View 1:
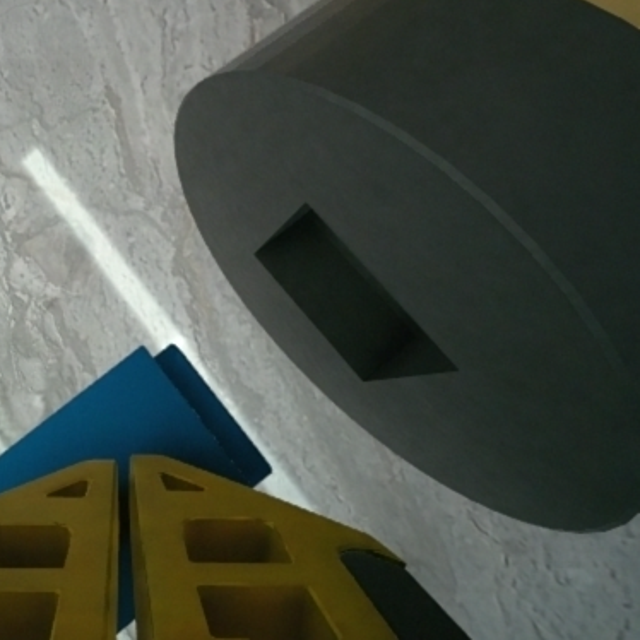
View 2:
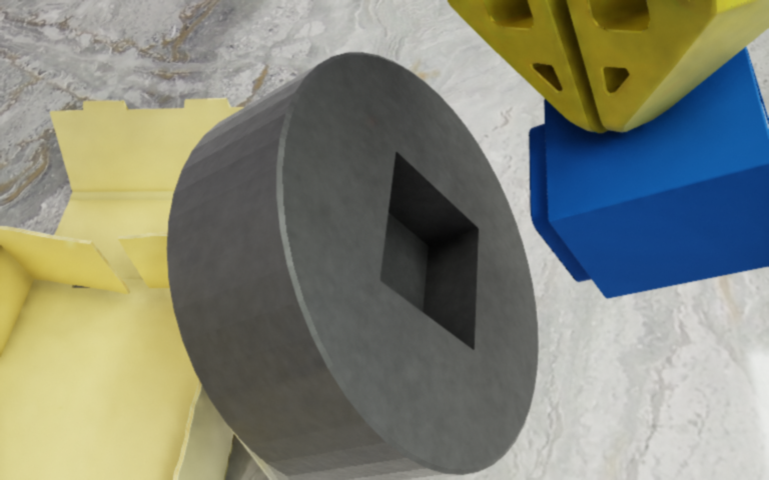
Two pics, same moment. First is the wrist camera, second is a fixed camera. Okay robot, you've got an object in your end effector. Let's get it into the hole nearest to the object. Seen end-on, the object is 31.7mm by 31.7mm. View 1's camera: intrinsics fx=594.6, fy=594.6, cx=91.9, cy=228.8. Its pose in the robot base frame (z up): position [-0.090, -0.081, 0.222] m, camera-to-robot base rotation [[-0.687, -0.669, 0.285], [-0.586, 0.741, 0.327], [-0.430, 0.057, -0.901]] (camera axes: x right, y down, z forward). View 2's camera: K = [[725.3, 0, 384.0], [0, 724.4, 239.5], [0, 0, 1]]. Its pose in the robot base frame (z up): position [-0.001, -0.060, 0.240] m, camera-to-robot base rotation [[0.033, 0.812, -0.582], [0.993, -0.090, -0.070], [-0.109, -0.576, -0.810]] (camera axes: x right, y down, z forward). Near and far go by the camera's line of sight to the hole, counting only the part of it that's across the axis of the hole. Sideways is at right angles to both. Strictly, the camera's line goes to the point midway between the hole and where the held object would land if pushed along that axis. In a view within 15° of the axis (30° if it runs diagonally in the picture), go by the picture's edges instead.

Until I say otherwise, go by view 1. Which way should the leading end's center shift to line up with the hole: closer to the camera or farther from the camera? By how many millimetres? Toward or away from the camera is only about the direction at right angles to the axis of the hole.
Farther, 1.5 mm

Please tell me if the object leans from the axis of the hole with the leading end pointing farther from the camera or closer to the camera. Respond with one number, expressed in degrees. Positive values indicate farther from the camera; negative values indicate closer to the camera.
-5.5

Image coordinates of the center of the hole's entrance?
[337, 301]

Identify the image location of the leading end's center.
[215, 402]

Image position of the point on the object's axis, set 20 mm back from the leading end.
[130, 469]

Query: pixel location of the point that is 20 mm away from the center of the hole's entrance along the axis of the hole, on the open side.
[262, 363]

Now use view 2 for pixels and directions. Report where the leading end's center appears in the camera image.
[554, 205]

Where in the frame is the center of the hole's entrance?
[435, 251]

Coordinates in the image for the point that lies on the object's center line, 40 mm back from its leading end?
[757, 150]

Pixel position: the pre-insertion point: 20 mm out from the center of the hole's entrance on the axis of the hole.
[507, 226]

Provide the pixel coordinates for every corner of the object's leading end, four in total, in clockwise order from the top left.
[527, 122], [573, 191], [579, 288], [529, 223]

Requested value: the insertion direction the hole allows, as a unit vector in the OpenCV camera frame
[-0.78, 0.29, 0.56]

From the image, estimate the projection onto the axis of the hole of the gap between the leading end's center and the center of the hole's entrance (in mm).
32.2 mm

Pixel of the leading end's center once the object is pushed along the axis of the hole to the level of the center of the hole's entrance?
[431, 248]

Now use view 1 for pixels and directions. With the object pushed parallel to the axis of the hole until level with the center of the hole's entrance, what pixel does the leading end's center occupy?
[340, 300]
